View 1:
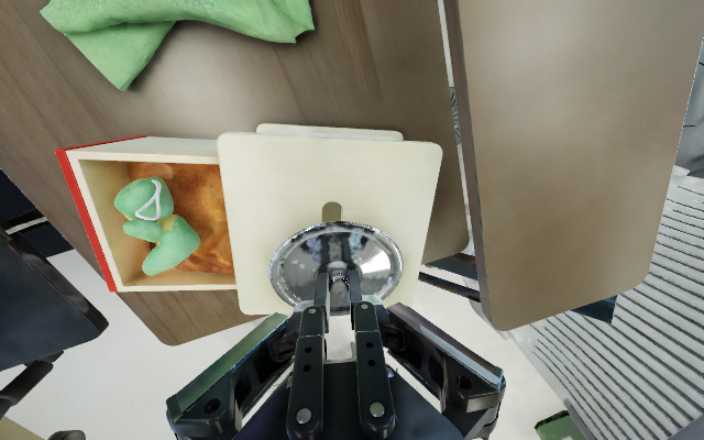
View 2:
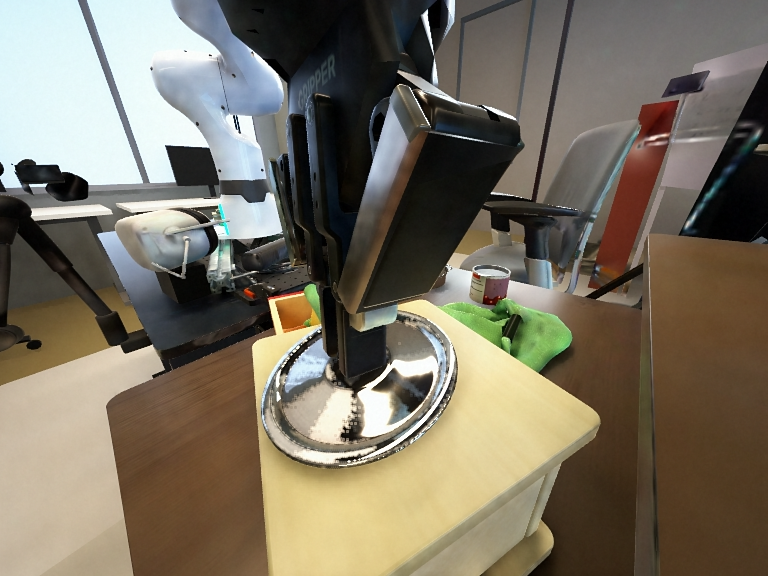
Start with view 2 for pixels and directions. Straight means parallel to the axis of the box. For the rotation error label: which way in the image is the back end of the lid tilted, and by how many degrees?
Left, 10.6°
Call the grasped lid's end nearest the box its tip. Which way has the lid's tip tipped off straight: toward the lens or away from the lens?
Away from the lens, by 4.9°.
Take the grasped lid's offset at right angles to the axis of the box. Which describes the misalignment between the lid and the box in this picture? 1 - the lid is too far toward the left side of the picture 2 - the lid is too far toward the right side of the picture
1
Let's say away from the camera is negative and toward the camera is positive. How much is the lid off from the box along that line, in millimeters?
+12.7 mm
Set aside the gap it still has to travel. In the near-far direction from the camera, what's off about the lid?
It's too near the camera.
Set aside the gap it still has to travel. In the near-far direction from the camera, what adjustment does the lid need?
Move it farther from the camera.
